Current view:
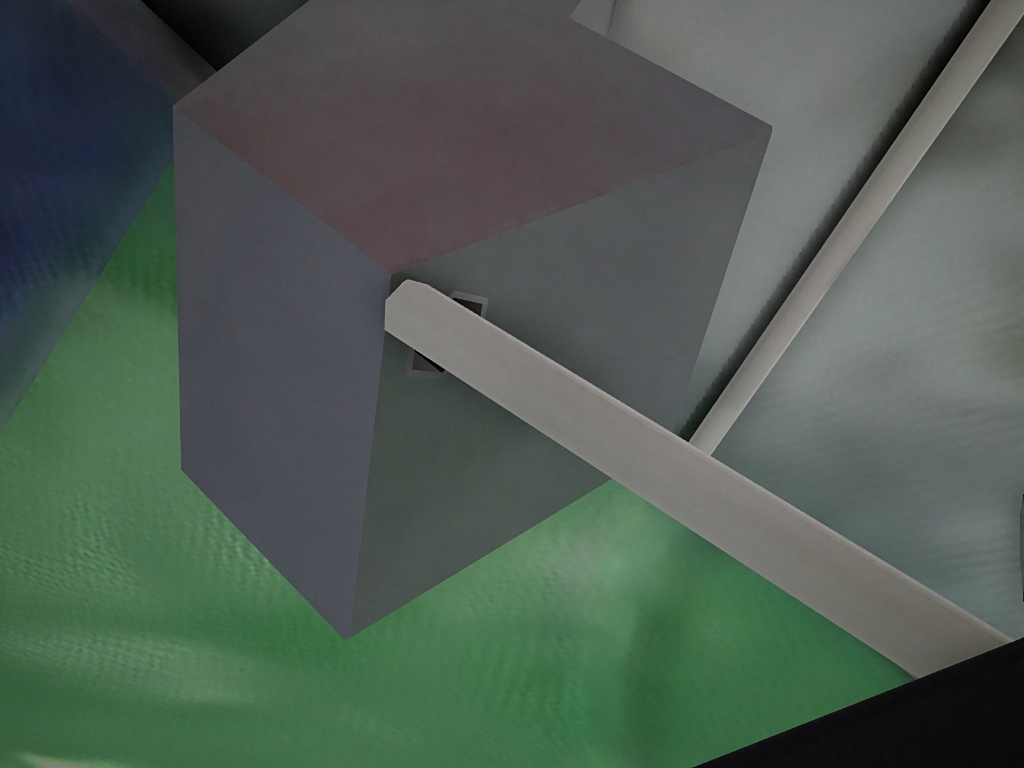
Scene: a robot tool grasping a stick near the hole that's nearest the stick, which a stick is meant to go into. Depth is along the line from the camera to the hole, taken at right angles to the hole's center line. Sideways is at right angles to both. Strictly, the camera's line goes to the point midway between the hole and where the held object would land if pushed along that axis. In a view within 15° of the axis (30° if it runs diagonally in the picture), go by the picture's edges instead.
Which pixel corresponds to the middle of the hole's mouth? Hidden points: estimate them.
[447, 336]
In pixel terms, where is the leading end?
[402, 304]
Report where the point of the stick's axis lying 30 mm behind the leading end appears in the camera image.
[789, 547]
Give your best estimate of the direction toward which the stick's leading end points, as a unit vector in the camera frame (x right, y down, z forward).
[-0.72, -0.46, 0.51]
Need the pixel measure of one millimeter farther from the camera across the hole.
7.5
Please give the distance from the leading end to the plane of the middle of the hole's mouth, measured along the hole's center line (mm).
1.6 mm
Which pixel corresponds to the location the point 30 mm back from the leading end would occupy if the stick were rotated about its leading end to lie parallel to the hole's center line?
[765, 588]
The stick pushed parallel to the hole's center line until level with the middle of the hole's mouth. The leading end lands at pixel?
[386, 292]
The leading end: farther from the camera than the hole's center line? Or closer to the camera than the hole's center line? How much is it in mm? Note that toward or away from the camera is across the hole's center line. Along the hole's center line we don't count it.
Closer, 9.0 mm
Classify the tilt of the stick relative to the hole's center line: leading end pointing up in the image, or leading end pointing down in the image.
Down
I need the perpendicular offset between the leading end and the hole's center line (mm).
9.0 mm
